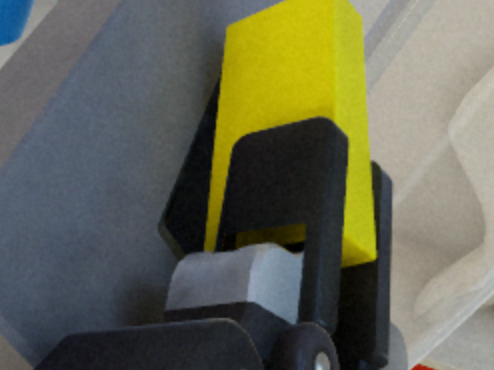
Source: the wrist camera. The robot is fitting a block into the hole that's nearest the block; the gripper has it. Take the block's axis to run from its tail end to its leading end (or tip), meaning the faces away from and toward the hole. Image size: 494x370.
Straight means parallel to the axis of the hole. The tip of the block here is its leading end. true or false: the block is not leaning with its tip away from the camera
false

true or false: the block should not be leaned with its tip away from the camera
true

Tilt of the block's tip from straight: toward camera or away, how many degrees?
Away, 6.4°

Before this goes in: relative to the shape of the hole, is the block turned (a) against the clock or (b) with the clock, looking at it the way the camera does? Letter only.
a

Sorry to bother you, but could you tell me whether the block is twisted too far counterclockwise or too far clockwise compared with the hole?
Counterclockwise

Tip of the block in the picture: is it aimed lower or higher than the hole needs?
lower

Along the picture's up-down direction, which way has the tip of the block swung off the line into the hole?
Downward

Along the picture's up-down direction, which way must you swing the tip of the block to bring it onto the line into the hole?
Upward

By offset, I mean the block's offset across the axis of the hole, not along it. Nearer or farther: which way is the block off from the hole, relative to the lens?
Nearer
